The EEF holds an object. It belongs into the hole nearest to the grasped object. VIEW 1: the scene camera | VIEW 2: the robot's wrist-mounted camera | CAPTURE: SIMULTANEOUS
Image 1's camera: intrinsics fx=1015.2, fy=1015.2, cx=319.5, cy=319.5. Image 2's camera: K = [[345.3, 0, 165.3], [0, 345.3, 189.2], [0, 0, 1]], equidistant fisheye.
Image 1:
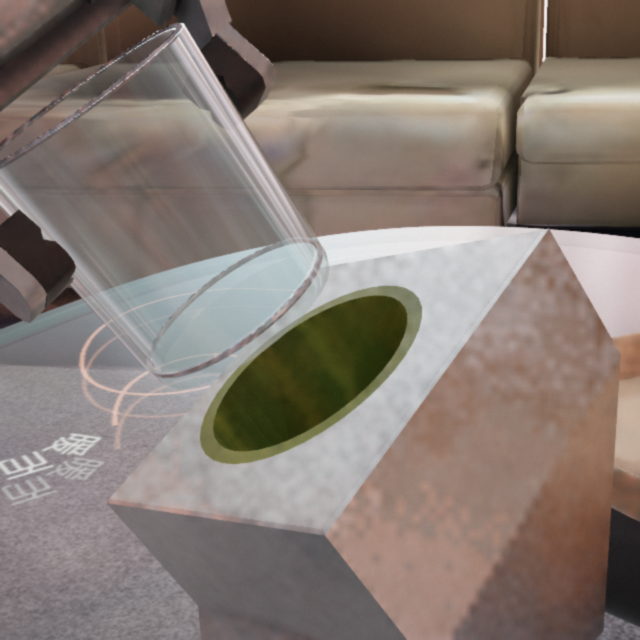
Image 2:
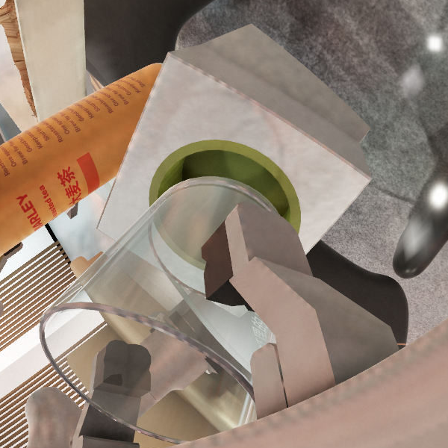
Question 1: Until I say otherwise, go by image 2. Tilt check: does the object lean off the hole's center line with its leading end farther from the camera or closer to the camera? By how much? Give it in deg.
Farther, 1°

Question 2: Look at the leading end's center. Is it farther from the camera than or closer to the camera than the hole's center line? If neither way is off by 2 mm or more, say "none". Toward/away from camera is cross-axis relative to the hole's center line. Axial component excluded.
Closer
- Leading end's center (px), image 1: (243, 318)
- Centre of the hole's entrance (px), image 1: (307, 369)
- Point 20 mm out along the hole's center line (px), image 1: (267, 313)
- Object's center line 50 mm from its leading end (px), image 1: (128, 165)
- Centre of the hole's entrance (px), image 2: (221, 215)
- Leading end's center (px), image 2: (218, 239)
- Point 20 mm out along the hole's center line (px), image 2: (208, 240)
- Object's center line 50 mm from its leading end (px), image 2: (171, 335)
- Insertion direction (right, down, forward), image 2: [0.38, -0.45, 0.81]
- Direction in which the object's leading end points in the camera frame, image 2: [0.38, -0.44, 0.82]
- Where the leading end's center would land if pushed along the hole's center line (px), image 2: (231, 210)
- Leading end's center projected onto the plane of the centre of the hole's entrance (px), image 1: (291, 382)
